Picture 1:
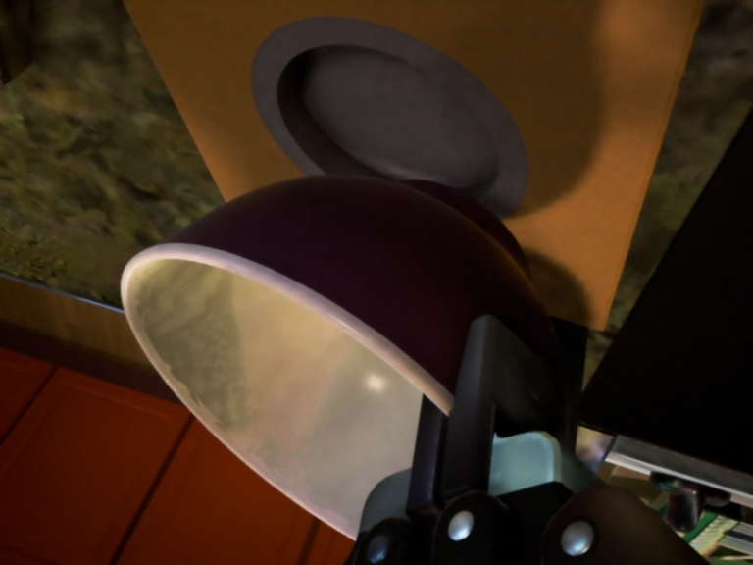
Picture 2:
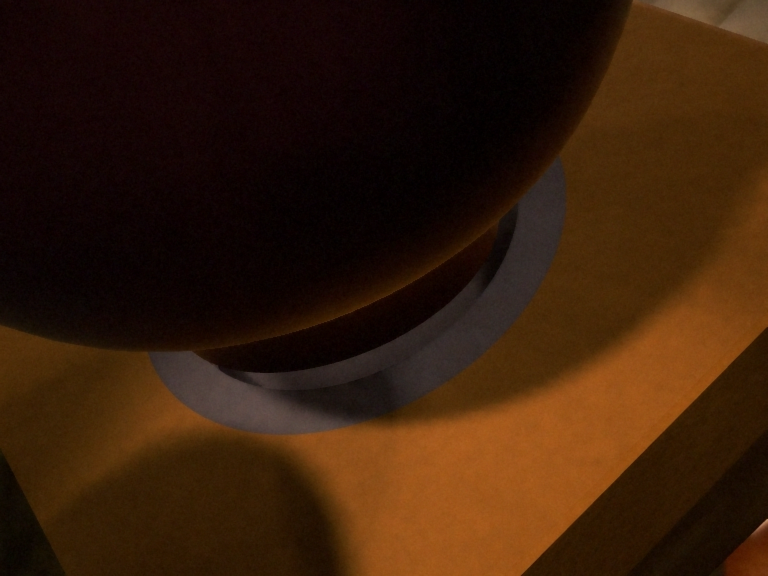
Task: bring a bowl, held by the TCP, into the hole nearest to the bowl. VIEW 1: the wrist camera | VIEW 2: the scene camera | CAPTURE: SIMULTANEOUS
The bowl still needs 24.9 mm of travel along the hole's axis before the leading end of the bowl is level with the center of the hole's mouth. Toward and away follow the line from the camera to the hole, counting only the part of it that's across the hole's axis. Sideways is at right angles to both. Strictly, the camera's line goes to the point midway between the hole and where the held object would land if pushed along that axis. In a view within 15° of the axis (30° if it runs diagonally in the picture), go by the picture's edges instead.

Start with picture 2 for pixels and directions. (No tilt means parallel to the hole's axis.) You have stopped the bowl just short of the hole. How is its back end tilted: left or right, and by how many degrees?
Right, 8°
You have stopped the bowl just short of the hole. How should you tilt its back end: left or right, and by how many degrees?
Left, 8°
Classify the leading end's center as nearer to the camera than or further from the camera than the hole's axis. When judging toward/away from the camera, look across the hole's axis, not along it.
nearer
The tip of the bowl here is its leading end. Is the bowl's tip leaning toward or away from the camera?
It's leaning toward the camera.
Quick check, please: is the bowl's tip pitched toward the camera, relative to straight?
Yes
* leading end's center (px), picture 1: (445, 253)
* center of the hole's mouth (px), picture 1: (384, 140)
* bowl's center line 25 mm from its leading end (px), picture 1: (399, 316)
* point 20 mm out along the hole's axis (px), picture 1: (356, 193)
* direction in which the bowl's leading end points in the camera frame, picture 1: [0.53, -0.67, 0.51]
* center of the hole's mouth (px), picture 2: (341, 233)
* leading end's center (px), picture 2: (331, 250)
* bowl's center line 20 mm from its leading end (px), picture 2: (283, 137)
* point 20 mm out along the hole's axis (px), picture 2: (297, 161)
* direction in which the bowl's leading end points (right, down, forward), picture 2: [0.30, 0.75, 0.59]
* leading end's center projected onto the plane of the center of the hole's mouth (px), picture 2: (389, 341)
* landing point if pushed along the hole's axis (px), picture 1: (476, 185)
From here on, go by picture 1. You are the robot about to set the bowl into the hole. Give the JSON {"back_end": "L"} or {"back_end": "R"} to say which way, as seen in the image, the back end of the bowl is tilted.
{"back_end": "L"}
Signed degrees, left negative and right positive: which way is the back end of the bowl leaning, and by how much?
-10°
